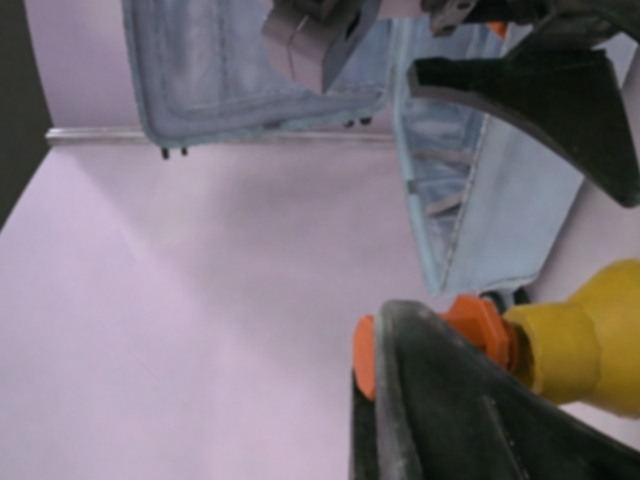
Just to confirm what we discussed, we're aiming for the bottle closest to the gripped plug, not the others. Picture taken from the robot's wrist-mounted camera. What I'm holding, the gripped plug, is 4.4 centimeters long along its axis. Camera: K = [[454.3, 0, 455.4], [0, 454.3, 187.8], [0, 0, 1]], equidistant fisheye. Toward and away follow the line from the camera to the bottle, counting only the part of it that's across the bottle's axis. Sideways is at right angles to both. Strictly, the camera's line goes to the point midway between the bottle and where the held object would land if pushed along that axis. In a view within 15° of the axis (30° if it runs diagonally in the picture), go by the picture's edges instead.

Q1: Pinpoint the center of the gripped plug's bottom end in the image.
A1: (500, 346)
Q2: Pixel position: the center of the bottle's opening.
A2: (517, 360)
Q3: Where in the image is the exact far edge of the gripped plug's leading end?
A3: (483, 349)
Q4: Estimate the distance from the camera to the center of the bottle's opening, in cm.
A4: 14.7 cm
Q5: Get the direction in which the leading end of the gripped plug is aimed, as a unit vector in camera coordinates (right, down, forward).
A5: [0.87, 0.09, 0.48]
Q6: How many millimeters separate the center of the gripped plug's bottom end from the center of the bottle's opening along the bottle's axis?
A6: 5.0 mm
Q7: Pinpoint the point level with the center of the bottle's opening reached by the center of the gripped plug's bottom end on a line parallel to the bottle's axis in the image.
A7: (514, 344)
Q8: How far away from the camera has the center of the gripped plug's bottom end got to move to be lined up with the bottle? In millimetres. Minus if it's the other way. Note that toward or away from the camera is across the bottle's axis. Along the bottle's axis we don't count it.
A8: -0.1
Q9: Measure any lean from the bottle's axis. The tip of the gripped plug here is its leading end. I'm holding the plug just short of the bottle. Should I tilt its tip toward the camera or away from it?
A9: Toward the camera.
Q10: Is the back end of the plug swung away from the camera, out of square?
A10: No
